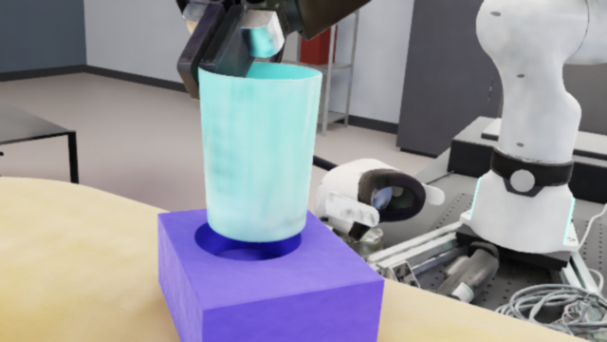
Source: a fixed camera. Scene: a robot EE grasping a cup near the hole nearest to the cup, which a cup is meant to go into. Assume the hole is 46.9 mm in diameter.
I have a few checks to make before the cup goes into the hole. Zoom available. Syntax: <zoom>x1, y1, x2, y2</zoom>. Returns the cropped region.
<zoom>80, 0, 390, 310</zoom>
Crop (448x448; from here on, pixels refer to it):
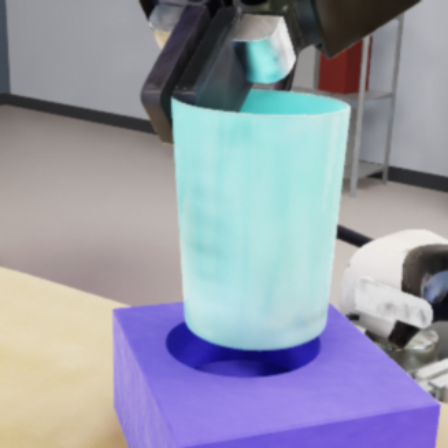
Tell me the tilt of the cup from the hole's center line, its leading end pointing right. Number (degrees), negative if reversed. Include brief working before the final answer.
Leading end at [255, 321]
50 mm back along its center line: [263, 156]
If it were straight, that would be at [263, 156]
The difference has a component of 0.6 px left
At about 3.59 px/mm, that's 0.6 / 3.59 = 0.2 mm
Its upper end leans asin(0.2 / 50) = 0° that way
=> 0
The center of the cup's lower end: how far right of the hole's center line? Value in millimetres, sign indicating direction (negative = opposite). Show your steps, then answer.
Leading end at [255, 321], hole at [244, 341]
Gap along the axis ≈ 7.5 mm
Pushed straight in, it lands at [254, 344]
Its miss has a component of 10.7 px right
Scale that way ≈ 3.32 px/mm
Offset = 10.7 / 3.32 = 3.2 mm
=> 3.2
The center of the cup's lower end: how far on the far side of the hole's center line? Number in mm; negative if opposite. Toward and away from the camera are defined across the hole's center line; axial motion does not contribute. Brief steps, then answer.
Leading end at [255, 321], hole at [244, 341]
Gap along the axis ≈ 7.5 mm
Pushed straight in, it lands at [254, 344]
Its miss has a component of 2.6 px closer to the camera
Scale that way ≈ 1.43 px/mm
Offset = 2.6 / 1.43 = 1.8 mm
=> -1.8
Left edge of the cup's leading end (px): [184, 318]
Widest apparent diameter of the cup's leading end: 141 px
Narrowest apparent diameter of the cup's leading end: 57 px
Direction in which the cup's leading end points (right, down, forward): [-0.07, 0.95, 0.32]
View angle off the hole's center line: 65°
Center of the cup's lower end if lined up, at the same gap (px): [245, 318]
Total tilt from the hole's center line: 0°
